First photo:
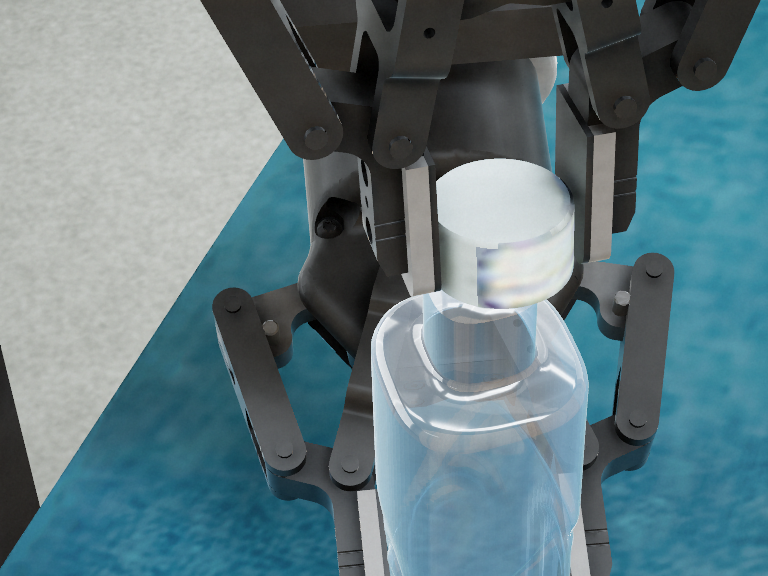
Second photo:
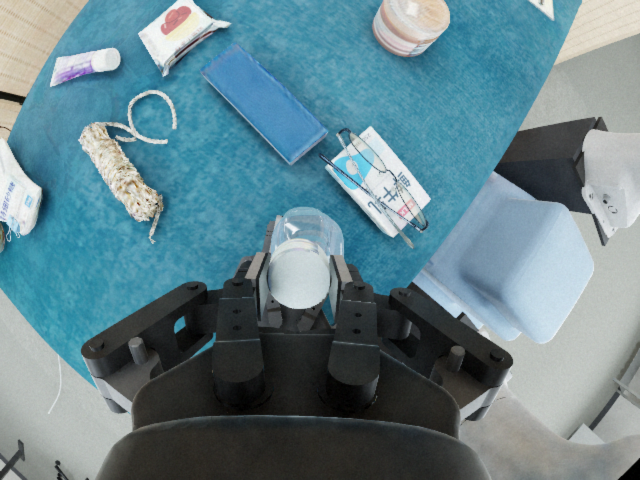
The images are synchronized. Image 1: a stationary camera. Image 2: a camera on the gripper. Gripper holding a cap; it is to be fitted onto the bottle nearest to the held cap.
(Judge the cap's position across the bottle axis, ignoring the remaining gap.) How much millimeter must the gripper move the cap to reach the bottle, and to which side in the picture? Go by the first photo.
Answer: 5 mm to the left

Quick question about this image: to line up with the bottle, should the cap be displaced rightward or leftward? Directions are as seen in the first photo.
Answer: It should be displaced leftward.

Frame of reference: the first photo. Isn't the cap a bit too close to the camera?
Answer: No

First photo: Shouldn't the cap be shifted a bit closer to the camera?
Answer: Yes

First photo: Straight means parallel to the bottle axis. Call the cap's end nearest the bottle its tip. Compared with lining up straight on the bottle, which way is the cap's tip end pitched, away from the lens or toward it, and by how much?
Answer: Toward the lens, 7°

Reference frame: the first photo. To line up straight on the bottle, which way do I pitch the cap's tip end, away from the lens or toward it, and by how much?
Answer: Away from the lens, 7°

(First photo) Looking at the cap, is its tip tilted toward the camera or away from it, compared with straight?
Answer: toward

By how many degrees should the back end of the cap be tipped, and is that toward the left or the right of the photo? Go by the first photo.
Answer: 2°, toward the right.

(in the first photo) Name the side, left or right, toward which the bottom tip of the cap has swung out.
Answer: right

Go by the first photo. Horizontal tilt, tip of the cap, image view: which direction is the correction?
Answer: Left
